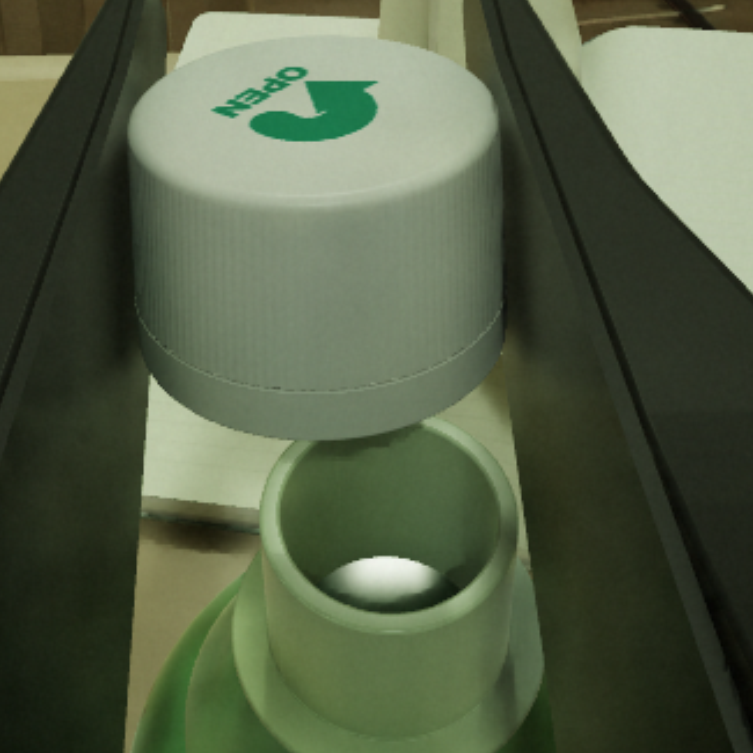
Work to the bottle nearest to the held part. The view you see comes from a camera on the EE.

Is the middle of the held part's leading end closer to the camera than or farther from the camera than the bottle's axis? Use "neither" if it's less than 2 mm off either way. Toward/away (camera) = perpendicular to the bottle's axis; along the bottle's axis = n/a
neither
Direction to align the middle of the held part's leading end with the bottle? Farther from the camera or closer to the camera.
Farther
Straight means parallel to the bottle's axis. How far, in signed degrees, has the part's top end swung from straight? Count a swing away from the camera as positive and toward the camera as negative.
+14°
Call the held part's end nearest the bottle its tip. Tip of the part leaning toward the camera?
Yes
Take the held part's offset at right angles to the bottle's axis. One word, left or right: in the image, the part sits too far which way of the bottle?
left
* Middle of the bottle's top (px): (388, 510)
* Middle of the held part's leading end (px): (321, 322)
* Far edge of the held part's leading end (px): (324, 226)
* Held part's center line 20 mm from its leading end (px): (312, 111)
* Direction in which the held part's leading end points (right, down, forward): [0.05, 0.92, 0.39]
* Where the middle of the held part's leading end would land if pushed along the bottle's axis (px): (329, 520)
